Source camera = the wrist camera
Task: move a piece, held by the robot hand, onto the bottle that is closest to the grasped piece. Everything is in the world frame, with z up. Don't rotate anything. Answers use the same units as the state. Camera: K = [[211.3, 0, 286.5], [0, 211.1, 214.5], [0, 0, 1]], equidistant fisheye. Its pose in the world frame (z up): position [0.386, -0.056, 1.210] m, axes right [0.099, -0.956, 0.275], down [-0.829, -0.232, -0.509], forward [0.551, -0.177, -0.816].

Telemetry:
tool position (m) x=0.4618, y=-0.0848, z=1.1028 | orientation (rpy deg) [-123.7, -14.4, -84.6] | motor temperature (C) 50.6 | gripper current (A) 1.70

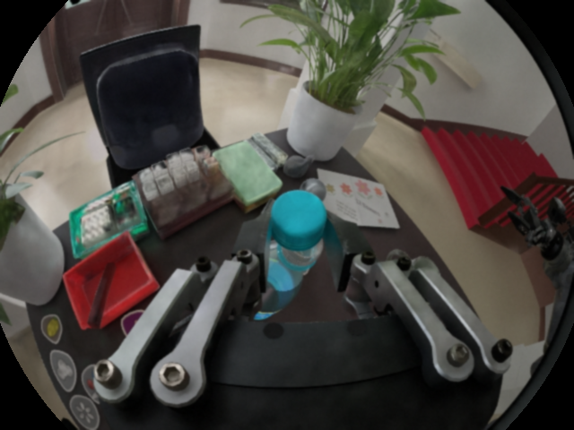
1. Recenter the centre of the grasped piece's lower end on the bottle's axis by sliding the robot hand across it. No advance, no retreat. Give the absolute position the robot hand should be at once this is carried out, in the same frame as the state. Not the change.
x=0.4578, y=-0.0935, z=1.1028
